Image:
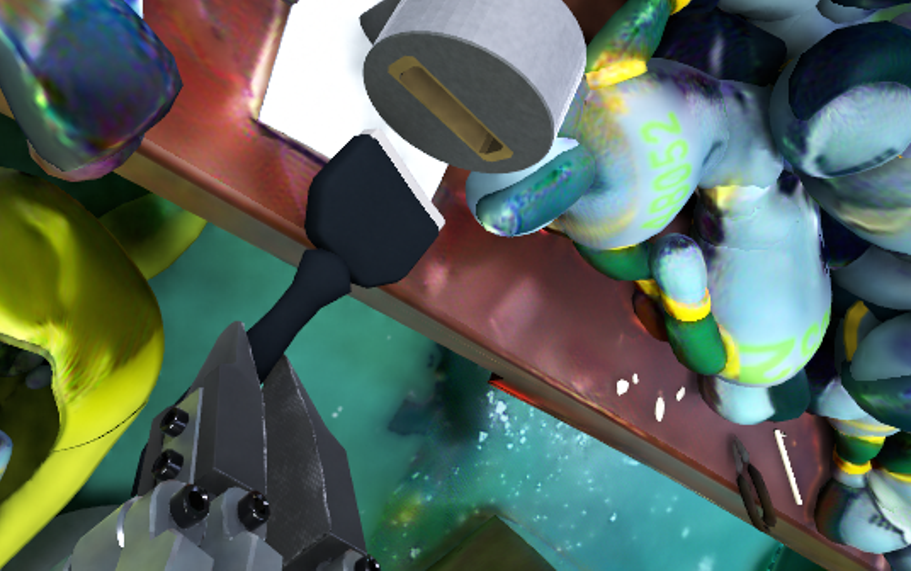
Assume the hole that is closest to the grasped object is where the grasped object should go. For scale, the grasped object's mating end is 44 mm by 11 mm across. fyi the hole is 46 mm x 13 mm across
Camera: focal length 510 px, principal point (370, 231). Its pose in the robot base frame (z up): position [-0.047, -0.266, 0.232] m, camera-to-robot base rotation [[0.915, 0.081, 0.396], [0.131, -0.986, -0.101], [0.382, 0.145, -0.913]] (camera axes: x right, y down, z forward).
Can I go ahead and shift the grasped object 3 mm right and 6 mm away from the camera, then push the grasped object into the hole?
Not yet. Swing the grasped object's rear end 11.8 degrees right, pivoting on its leading end. Roll it 8.8 degrees counterclockwise, as seen from its rear end. Then make that move, and guide it straight in.
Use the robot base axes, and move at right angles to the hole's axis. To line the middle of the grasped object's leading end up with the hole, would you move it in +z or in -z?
-z
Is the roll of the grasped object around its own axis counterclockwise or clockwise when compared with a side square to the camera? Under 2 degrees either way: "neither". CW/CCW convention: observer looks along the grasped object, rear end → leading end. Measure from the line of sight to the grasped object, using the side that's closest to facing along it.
Clockwise
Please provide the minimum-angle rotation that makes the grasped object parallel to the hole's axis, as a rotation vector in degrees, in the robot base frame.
[-2, 4, 11]
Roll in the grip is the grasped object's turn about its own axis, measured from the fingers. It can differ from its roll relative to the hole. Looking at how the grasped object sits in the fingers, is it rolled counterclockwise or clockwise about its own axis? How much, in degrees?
0.6 degrees clockwise
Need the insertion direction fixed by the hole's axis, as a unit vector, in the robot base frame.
[0.47, 0.85, -0.23]
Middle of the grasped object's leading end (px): (407, 177)
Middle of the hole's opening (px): (452, 113)
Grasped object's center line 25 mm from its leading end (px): (359, 231)
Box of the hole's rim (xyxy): [396, 64, 506, 155]
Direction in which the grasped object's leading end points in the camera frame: [0.62, -0.71, 0.33]
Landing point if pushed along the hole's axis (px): (448, 100)
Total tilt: 12.0 degrees
